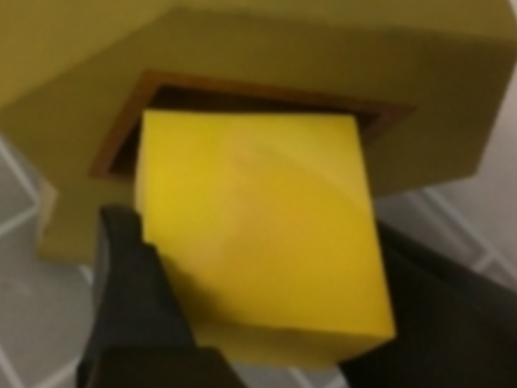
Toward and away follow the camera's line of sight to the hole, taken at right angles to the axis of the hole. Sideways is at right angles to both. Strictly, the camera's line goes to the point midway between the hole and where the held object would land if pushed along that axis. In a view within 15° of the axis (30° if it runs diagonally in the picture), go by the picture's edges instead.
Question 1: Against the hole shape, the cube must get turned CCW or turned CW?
CW
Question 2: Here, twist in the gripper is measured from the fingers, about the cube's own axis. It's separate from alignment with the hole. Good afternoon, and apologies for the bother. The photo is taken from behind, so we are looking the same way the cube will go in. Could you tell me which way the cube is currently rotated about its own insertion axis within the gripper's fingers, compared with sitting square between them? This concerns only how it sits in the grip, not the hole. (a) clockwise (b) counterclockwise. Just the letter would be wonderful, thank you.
b
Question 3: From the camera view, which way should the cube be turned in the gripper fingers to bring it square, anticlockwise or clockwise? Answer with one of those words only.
clockwise
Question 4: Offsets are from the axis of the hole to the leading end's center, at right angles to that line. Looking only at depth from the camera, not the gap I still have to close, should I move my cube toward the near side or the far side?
Toward the far side.
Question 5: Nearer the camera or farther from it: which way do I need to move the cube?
Farther from it.
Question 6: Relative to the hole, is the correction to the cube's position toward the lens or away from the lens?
Away from the lens
